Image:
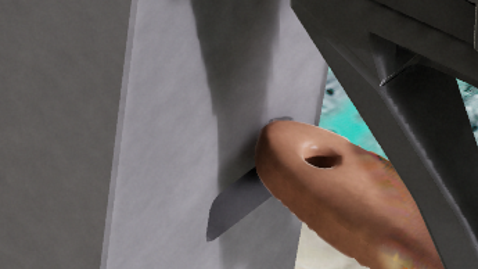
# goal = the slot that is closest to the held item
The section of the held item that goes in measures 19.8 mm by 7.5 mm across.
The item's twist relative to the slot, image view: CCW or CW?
CW
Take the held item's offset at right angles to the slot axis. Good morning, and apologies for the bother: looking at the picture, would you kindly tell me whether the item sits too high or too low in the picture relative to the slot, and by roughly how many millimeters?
Too high, by 8 mm
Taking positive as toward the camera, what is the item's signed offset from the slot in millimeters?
+9 mm
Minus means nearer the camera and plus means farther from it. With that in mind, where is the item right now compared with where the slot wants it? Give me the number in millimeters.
-9 mm
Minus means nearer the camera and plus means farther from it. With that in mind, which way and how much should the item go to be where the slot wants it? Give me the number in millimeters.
+9 mm
